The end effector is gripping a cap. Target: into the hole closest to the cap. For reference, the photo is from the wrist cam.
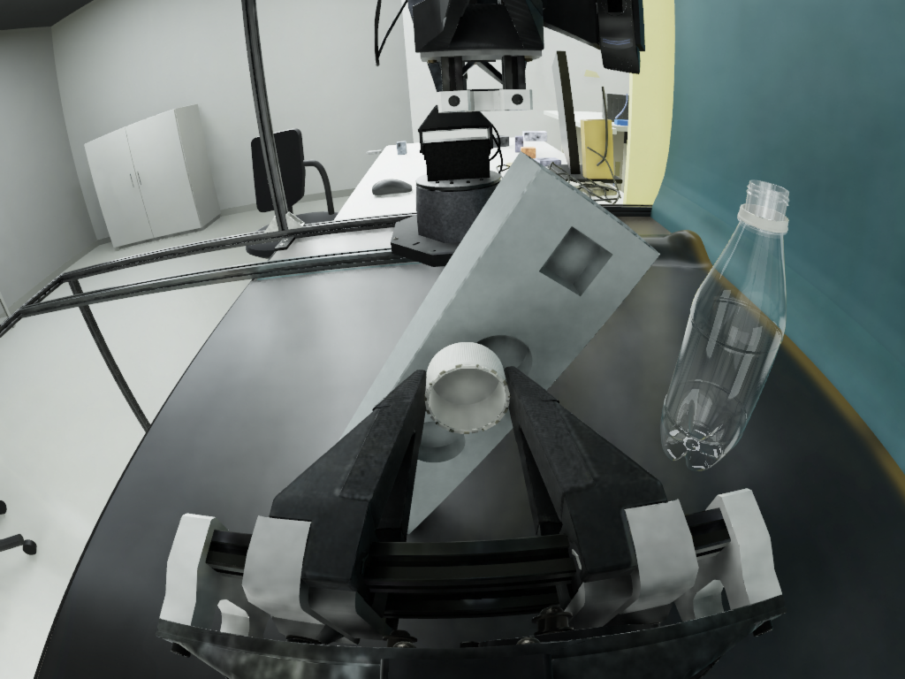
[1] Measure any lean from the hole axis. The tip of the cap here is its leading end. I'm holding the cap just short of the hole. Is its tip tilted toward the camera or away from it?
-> Away from the camera.
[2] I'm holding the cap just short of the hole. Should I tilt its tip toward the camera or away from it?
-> Toward the camera.
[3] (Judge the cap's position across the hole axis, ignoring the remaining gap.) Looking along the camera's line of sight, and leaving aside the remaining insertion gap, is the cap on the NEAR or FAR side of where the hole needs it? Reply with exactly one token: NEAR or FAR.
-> NEAR
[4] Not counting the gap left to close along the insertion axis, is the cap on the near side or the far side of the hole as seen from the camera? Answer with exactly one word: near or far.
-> near
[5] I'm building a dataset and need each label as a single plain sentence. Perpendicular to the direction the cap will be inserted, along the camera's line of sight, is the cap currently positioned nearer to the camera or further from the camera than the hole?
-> It is positioned nearer to the camera.
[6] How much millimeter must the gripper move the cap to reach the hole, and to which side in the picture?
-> 13.8 mm to the right
